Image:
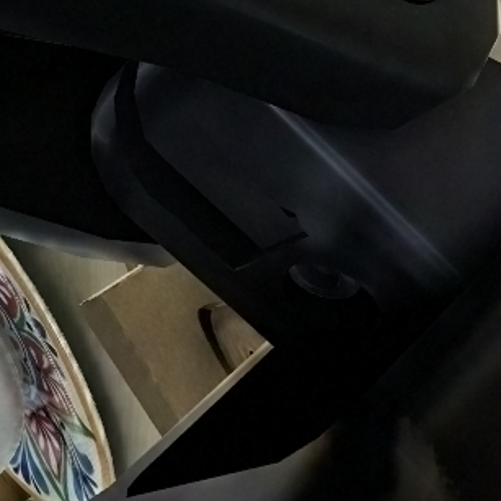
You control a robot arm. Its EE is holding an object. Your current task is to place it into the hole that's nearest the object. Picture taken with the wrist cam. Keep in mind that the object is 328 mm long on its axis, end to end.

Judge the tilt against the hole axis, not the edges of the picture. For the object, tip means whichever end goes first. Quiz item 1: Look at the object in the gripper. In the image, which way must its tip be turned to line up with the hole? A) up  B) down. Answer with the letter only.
B

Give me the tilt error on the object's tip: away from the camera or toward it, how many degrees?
Away from the camera, 13°

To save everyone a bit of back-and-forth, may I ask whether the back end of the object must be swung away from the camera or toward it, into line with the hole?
Away

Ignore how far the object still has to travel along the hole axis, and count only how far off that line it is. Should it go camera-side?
No.

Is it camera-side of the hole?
Yes.

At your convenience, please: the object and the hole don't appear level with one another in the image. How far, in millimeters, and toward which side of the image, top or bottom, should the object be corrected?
Toward the bottom, 1 mm

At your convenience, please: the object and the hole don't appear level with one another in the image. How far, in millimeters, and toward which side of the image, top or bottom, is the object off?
Toward the top, 1 mm

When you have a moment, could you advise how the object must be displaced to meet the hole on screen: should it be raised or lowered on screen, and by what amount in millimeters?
Lowered, 1 mm
